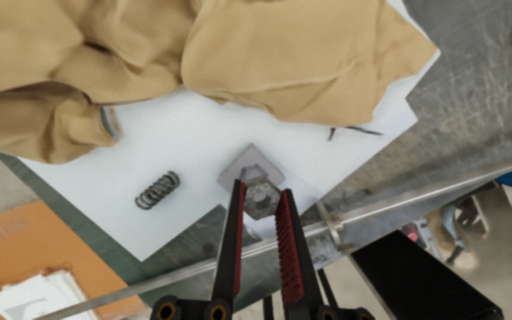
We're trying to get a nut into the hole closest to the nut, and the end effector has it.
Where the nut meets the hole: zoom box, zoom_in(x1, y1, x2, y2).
zoom_in(190, 130, 320, 260)
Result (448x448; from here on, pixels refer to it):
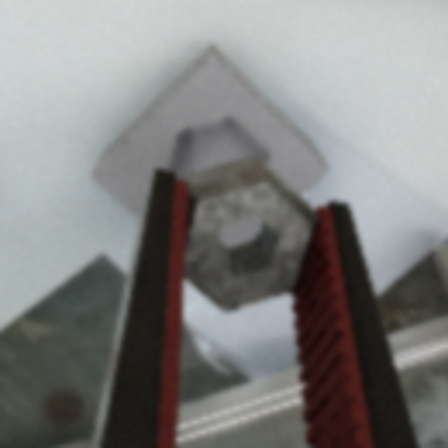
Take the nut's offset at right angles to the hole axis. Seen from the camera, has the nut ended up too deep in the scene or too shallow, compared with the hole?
Too shallow
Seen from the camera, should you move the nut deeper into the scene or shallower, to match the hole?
Deeper
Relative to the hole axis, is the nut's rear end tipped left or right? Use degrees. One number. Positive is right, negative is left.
6
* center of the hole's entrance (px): (217, 168)
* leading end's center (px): (236, 219)
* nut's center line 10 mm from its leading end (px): (243, 236)
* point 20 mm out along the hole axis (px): (219, 188)
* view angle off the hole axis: 20 degrees
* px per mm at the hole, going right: 2.7
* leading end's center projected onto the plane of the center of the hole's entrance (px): (224, 129)
